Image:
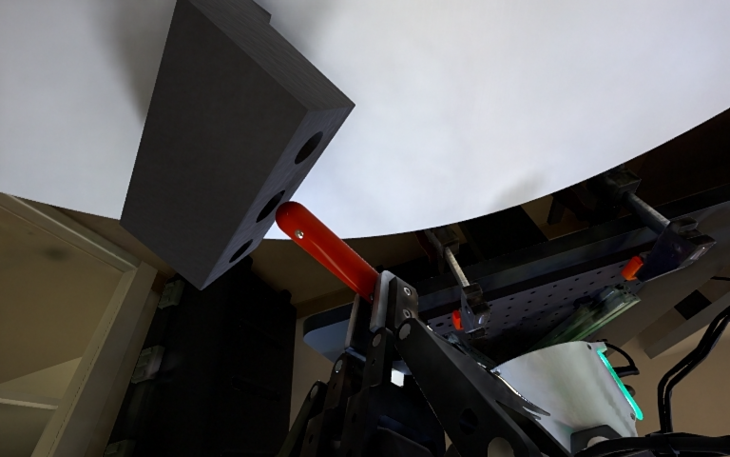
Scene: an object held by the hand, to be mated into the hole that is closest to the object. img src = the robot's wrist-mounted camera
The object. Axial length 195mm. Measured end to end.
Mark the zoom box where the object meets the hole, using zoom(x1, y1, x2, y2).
zoom(190, 170, 360, 340)
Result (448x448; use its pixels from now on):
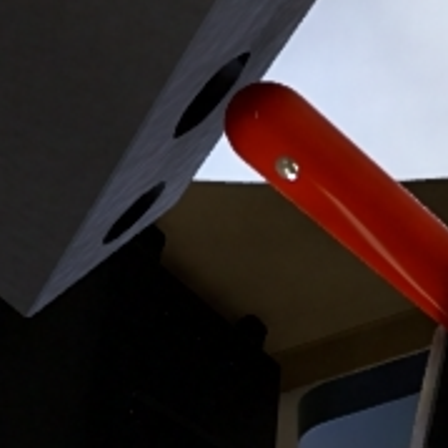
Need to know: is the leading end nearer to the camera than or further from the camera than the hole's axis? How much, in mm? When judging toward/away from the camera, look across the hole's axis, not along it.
Further, 2 mm
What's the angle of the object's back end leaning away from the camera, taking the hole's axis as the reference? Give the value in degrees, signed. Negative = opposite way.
0
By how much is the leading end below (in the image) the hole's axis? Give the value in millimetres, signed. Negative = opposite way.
-3
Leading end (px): (234, 95)
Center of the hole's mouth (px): (212, 95)
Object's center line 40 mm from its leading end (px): (386, 227)
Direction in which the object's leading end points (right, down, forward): [-0.75, -0.66, -0.09]
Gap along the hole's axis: 3 mm
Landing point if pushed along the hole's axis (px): (223, 85)
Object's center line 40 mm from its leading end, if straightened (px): (386, 228)
